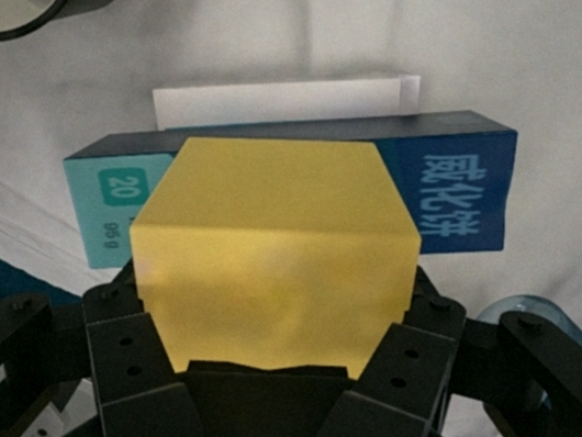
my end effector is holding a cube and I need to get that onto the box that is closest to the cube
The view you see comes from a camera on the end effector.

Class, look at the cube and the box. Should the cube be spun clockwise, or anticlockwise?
anticlockwise
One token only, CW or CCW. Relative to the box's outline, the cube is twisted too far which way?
CW
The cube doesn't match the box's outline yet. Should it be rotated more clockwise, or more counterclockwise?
It should be rotated more counterclockwise.
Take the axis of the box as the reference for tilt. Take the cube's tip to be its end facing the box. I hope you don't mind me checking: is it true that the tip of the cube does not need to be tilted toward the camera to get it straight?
Yes
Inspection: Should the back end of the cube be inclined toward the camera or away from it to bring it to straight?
The back end should be inclined 5° toward the camera.
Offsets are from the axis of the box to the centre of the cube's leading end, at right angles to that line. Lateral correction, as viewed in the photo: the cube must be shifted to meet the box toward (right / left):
Right
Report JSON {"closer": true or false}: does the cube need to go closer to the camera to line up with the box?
{"closer": true}
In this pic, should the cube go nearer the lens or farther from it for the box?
Nearer
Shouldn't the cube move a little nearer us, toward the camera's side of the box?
Yes
